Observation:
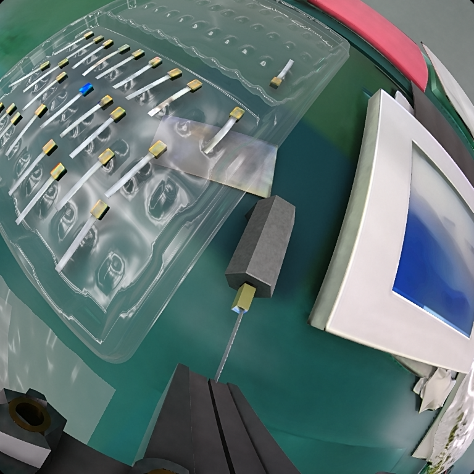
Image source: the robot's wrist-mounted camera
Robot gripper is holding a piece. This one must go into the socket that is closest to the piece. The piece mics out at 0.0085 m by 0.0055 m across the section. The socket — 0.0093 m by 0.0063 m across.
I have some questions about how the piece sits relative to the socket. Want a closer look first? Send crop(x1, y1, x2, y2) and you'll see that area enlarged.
crop(180, 260, 280, 360)
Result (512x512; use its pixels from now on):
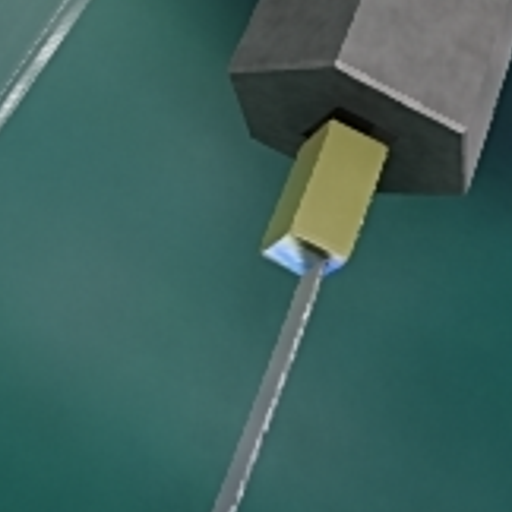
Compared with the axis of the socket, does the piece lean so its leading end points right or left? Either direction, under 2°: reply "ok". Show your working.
Leading end at (344, 145)
30 mm back along its center line: (220, 462)
If it were straight, that would be at (215, 462)
The difference has a component of 4.9 px right
At about 12.82 px/mm, that's 4.9 / 12.82 = 0.4 mm
Its back end leans asin(0.4 / 30) = 1° that way, so its leading end points left
Final answer: ok
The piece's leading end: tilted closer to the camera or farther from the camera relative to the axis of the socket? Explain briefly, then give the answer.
If it were straight, the piece would be seen about 66° from end-on
It's seen about 64° from end-on
Its back end leans 66 - 64 = 2° closer to the camera, so its leading end points farther from the camera
Final answer: Farther
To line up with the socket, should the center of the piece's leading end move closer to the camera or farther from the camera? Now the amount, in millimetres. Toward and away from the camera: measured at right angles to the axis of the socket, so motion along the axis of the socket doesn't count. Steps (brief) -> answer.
Leading end at (344, 145), socket at (349, 136)
Gap along the axis ≈ 2.1 mm
Pushed straight in, it lands at (352, 125)
Its miss has a component of 11.9 px closer to the camera
Scale that way ≈ 4.59 px/mm
Offset = 11.9 / 4.59 = 2.6 mm
Final answer: 2.6 mm farther
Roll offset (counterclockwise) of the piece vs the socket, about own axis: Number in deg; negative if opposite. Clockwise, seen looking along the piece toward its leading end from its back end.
2
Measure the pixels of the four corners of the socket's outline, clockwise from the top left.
(300, 134), (338, 105), (400, 138), (358, 164)
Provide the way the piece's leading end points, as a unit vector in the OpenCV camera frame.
[0.34, -0.73, 0.60]
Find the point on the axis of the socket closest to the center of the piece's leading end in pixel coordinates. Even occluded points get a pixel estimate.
(341, 156)
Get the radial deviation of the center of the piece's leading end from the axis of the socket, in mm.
2.6
